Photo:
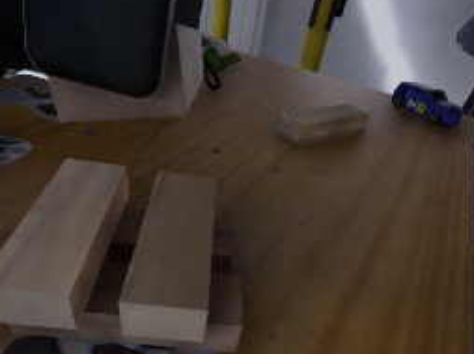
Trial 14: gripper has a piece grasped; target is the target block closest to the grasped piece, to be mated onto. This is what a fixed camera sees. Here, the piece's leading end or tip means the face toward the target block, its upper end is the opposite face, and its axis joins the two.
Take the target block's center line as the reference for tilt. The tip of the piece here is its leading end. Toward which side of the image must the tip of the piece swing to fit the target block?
Left
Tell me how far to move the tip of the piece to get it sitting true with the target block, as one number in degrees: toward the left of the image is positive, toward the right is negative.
9°
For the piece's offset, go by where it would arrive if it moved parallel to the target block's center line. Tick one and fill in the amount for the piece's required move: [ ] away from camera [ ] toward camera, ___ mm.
Toward camera, 5.3 mm
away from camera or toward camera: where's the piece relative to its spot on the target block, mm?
away from camera, 5.3 mm
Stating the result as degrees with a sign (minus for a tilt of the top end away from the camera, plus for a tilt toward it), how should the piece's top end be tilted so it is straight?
+12°
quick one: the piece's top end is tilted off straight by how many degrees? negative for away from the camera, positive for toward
-12°
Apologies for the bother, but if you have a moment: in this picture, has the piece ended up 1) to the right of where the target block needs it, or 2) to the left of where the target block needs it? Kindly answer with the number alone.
2
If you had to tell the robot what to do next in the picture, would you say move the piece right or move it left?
I'd say move it right.
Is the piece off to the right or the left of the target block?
It's off to the left.
